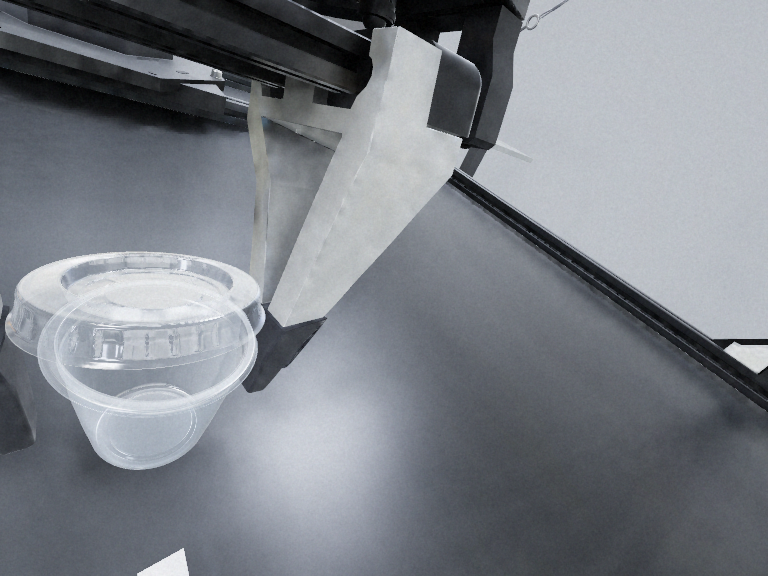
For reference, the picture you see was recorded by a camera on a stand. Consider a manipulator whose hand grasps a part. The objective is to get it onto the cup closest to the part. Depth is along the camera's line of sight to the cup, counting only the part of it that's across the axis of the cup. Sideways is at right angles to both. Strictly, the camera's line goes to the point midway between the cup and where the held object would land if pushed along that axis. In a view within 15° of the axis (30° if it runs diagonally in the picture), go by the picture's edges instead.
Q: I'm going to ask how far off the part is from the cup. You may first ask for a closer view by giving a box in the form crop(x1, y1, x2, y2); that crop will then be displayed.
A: crop(0, 140, 430, 570)
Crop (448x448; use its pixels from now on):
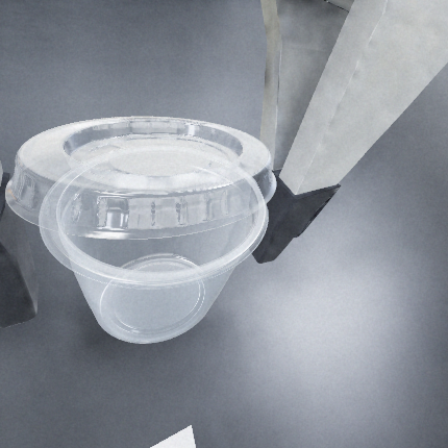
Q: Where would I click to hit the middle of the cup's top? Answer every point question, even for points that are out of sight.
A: (170, 201)
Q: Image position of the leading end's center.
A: (162, 178)
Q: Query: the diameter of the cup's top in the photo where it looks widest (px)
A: 232 px
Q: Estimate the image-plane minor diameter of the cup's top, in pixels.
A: 140 px
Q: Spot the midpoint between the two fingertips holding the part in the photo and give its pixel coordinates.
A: (162, 281)
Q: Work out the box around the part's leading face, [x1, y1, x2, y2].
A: [5, 140, 276, 239]
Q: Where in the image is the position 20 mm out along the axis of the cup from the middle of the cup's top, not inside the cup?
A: (179, 129)
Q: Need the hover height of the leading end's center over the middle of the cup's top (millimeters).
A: 6.9 mm
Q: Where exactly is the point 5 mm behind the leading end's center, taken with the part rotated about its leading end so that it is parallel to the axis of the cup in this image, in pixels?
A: (163, 160)
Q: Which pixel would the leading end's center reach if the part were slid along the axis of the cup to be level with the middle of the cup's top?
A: (159, 201)
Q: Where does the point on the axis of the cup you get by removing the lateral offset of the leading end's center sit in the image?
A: (173, 178)
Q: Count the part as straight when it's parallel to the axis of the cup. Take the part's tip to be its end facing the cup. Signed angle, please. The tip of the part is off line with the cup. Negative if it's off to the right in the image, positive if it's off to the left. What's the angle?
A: -4°
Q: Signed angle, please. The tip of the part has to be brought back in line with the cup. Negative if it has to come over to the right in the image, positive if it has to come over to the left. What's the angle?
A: 4°
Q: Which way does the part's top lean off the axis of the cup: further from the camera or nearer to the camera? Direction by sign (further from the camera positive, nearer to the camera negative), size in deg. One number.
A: 16
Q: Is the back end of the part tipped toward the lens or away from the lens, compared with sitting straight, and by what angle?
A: Away from the lens, 16°
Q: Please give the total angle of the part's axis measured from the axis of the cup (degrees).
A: 17°
